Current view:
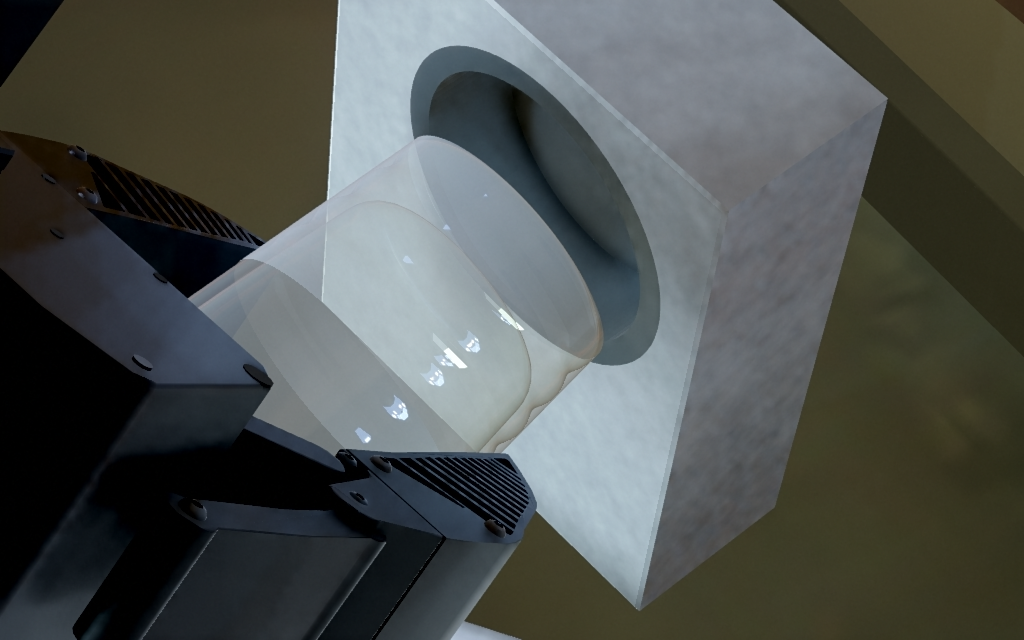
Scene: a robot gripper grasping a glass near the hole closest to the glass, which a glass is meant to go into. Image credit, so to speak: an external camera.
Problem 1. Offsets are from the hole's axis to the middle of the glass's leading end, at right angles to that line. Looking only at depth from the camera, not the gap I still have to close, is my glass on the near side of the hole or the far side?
It's on the far side.
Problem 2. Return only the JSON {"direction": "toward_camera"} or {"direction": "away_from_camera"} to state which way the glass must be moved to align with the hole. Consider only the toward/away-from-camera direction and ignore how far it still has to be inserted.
{"direction": "toward_camera"}
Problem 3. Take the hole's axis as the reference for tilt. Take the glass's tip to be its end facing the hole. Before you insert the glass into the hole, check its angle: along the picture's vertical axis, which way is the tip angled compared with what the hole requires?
Up
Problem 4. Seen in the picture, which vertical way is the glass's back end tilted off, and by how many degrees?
Down, 6°
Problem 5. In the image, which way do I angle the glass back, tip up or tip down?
Tip down
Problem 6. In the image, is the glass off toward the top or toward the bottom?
Bottom
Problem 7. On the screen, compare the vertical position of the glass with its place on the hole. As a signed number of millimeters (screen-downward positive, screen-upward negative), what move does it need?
-3 mm
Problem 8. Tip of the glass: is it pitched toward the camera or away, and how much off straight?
Toward, 8°
